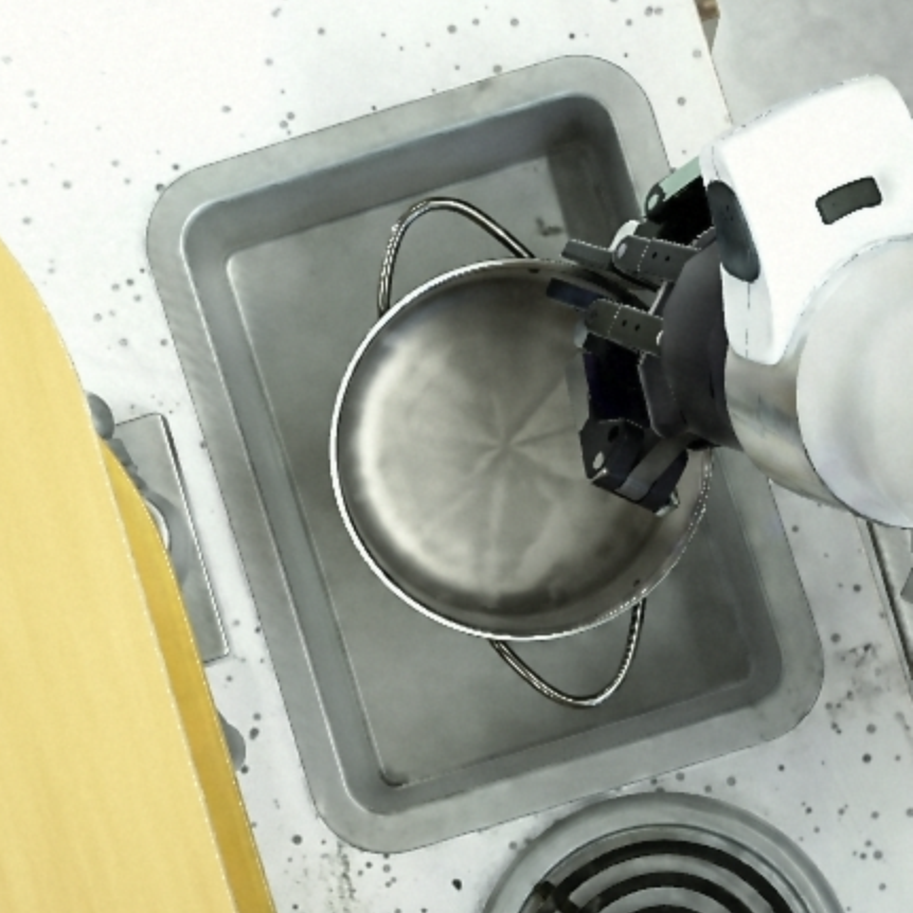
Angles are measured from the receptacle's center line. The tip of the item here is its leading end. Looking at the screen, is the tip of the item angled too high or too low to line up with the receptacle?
Too high
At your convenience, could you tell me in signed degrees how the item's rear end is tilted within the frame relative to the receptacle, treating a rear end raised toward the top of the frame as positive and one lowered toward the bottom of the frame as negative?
-6°
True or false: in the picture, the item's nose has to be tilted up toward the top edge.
False
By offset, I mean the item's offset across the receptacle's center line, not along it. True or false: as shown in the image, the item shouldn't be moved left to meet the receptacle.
False
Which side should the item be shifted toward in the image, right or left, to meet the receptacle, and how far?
Left, 8.8 mm
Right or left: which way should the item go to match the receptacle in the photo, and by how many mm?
Left, 8.8 mm
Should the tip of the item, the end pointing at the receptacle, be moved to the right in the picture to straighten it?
Yes
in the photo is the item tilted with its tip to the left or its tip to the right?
left
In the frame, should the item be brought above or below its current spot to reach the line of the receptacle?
Above
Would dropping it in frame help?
No
